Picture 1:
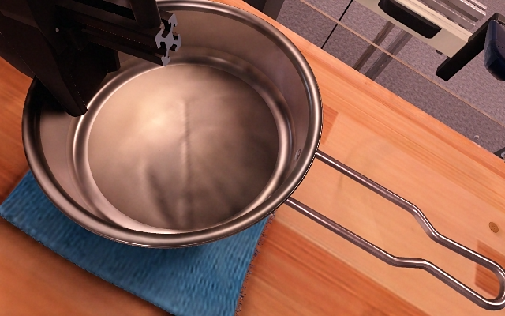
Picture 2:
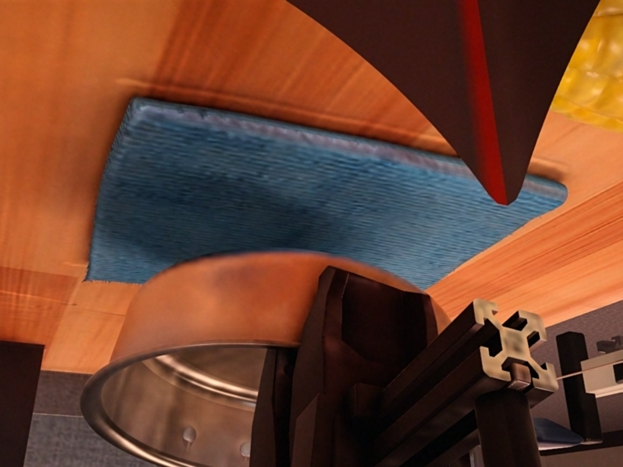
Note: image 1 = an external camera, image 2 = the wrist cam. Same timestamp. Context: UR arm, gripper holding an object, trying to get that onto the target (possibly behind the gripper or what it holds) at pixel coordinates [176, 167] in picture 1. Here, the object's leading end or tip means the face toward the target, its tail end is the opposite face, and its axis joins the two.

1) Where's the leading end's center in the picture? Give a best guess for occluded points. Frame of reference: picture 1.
(186, 138)

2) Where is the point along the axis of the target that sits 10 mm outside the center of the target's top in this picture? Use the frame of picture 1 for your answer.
(179, 157)

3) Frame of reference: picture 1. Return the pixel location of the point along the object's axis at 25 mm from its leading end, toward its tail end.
(179, 103)

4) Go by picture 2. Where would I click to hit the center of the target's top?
(294, 244)

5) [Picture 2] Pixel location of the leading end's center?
(292, 334)

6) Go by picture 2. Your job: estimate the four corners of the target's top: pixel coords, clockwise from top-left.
(106, 102), (575, 196), (388, 316), (83, 280)

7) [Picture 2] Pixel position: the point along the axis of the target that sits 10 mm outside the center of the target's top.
(293, 276)

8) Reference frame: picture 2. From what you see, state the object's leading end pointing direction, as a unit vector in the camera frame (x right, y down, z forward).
[0.07, -0.79, 0.60]

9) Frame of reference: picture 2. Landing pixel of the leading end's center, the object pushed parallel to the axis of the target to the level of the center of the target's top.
(293, 246)

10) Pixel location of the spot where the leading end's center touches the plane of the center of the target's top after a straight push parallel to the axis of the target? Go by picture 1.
(179, 168)

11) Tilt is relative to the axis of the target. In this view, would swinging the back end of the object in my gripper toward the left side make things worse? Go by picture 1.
Yes

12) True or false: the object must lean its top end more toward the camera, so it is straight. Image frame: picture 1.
False

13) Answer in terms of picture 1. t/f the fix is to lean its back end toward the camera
false

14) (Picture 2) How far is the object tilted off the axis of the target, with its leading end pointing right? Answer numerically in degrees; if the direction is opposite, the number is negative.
4.6
